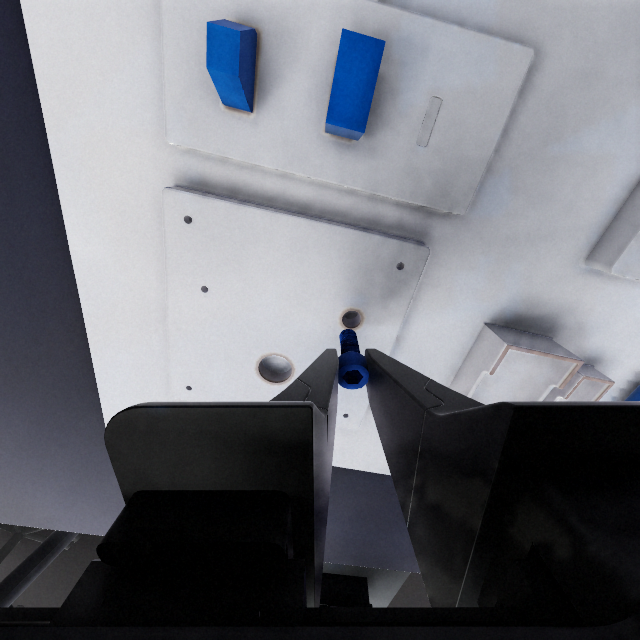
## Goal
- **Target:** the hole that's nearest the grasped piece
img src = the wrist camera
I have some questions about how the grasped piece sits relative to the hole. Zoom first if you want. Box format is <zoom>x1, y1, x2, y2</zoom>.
<zoom>300, 290, 400, 390</zoom>
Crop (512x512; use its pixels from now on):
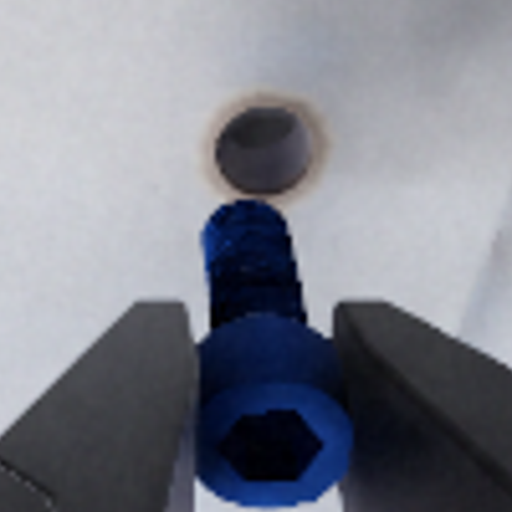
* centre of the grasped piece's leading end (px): (244, 233)
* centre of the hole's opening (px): (263, 152)
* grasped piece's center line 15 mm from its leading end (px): (257, 336)
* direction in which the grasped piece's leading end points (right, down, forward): [0.02, -0.50, 0.87]
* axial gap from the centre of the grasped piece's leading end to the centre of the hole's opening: 7.5 mm
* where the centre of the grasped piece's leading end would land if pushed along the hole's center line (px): (239, 193)
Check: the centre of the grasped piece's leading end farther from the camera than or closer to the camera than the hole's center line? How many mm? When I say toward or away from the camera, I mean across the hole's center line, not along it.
3.9 mm farther
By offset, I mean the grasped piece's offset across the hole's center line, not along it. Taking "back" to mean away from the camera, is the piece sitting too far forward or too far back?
too far back
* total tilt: 3°
